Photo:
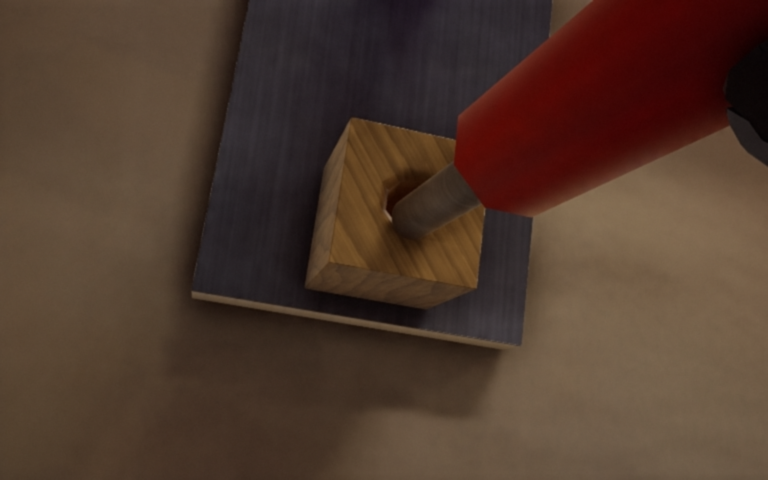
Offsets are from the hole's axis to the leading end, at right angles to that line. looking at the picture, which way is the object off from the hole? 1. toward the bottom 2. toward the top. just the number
1
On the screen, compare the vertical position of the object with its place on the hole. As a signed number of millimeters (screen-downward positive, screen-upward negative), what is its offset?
+3.7 mm
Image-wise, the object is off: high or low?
Low
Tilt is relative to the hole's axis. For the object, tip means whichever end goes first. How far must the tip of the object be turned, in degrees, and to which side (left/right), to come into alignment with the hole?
6 degrees, right
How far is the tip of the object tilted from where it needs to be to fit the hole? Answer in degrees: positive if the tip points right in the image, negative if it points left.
-6°
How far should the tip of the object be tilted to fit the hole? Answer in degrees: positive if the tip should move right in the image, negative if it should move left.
+6°
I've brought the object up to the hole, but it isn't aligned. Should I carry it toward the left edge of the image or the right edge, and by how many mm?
The right edge, 0.9 mm
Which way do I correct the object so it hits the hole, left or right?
right
